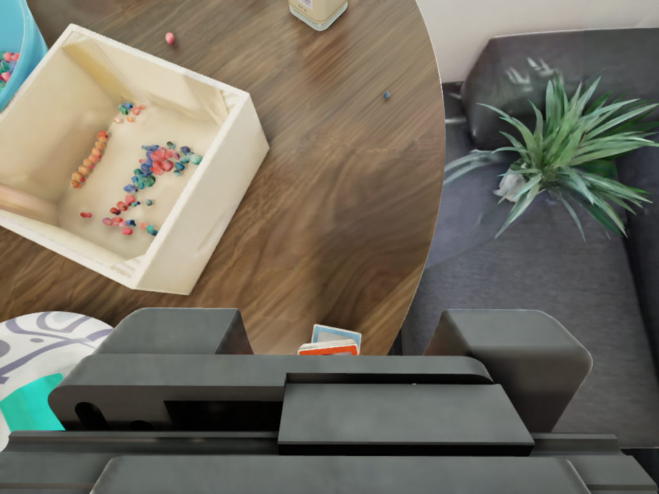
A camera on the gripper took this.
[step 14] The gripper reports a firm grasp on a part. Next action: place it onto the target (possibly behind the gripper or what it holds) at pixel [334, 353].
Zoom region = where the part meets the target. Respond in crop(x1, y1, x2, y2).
crop(260, 310, 390, 440)
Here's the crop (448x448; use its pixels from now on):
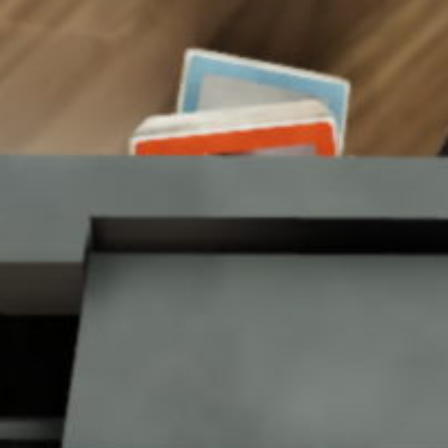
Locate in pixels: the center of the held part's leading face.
(242, 201)
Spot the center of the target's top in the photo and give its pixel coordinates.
(256, 150)
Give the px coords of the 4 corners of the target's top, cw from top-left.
(190, 53), (350, 83), (326, 250), (160, 218)
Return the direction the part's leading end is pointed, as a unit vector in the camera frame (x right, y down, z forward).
[0.00, 0.19, 0.98]
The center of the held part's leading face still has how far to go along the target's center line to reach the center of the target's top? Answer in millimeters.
Can't tell exactly from nearly end-on: roughly 2 to 22 mm. A look from the side would help.
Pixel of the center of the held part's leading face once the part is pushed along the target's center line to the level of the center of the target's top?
(242, 194)
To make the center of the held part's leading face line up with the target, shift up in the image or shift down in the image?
up
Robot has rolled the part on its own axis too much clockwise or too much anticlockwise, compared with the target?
anticlockwise
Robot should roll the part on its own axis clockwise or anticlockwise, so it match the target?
clockwise
